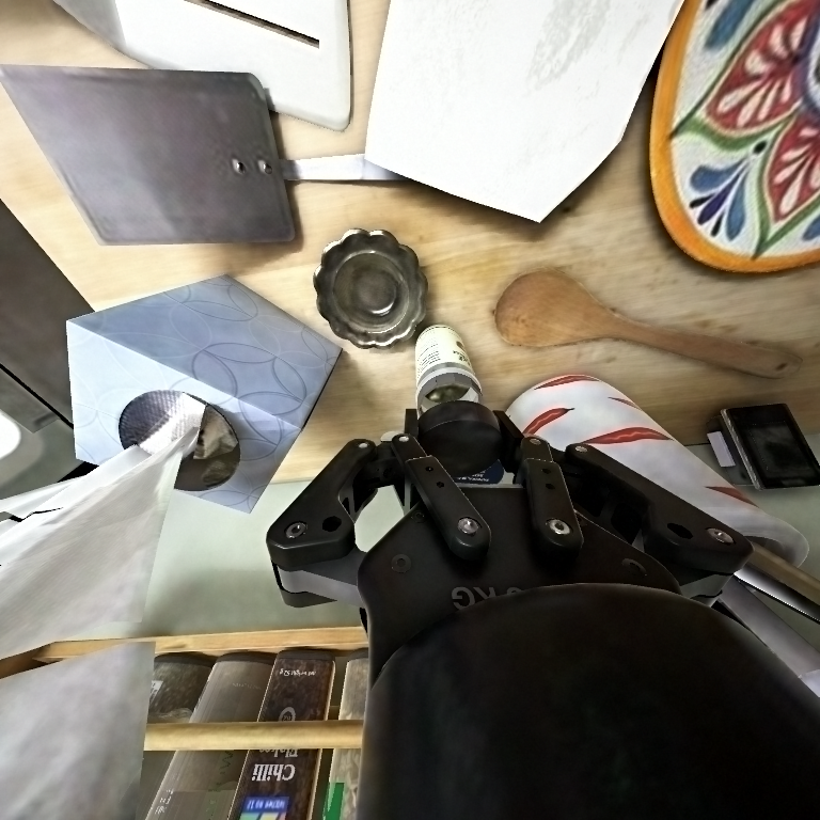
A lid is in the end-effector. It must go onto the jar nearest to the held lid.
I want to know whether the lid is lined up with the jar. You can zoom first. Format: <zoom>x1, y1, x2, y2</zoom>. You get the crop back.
<zoom>380, 350, 540, 510</zoom>
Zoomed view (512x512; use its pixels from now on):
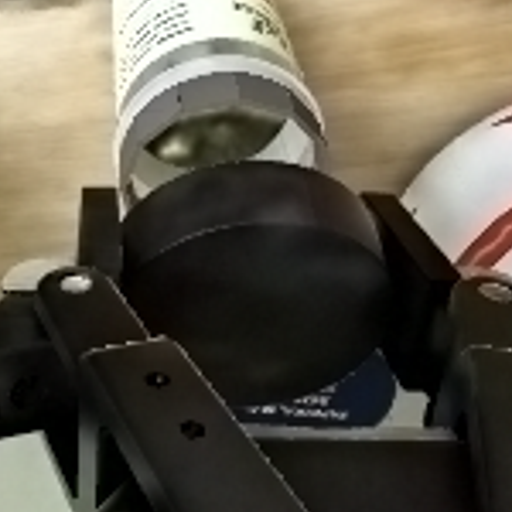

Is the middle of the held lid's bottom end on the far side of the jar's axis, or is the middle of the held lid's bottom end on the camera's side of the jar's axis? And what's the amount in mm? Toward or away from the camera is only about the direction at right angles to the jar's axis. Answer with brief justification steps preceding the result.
Leading end at (239, 263), jar at (226, 190)
Gap along the axis ≈ 23.5 mm
Pushed straight on, it lands at (225, 189)
Its miss has a component of 0.7 px towards the camera
Scale that way ≈ 3.73 px/mm
Offset = 0.7 / 3.73 = 0.2 mm
=> Camera's side, 0.2 mm

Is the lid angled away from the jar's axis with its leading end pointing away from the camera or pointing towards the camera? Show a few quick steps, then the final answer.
If it were straight, the lid would be seen about 42° from end-on
It's seen about 47° from end-on
Its tail end leans 47 - 42 = 5° away from the camera, so its leading end points towards the camera
=> Towards
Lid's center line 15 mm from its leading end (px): (250, 324)
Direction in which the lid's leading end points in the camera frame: [0.00, -0.66, 0.75]
